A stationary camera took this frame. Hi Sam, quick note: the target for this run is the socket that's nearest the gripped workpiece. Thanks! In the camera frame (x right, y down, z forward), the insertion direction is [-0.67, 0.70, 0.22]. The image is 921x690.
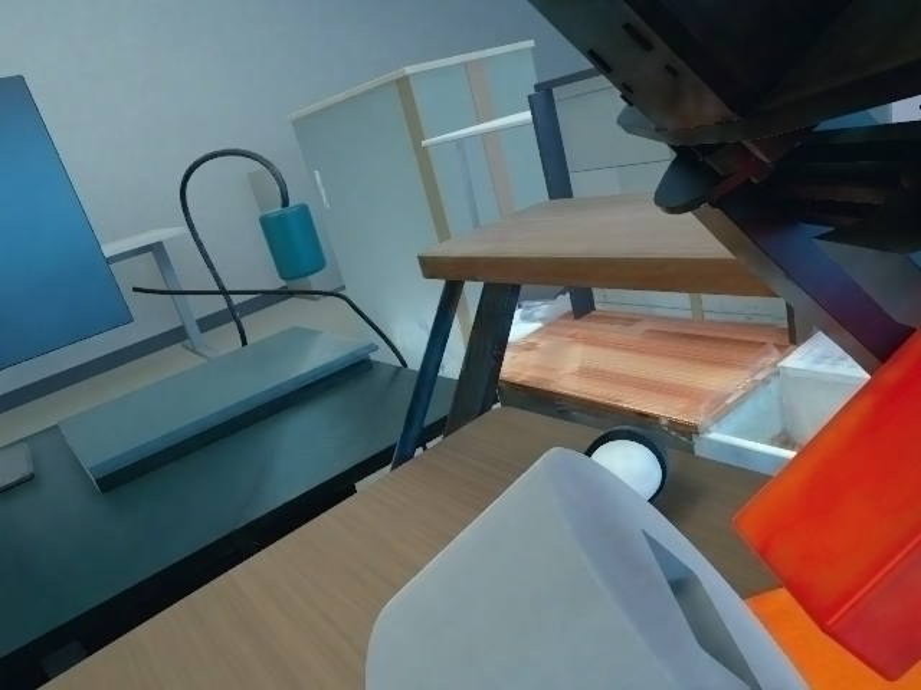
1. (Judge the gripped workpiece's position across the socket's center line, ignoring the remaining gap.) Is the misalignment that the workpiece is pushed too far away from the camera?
No
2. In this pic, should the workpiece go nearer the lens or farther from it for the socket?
Farther
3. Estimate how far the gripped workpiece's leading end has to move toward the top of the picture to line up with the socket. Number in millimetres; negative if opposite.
8.3
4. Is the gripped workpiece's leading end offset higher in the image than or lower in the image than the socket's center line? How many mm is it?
lower, 8.3 mm
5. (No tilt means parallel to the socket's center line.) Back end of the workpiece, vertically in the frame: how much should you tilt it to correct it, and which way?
5.2°, down
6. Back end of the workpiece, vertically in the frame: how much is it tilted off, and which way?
5.2°, up
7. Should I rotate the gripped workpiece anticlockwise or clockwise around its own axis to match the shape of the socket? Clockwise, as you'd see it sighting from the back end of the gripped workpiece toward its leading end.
anticlockwise
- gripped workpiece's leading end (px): (799, 594)
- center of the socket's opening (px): (697, 605)
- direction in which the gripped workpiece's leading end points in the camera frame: [-0.62, 0.76, 0.18]
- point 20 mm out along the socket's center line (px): (778, 539)
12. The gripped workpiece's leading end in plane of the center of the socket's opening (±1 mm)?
no
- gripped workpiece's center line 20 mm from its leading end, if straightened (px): (906, 511)
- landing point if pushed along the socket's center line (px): (710, 664)
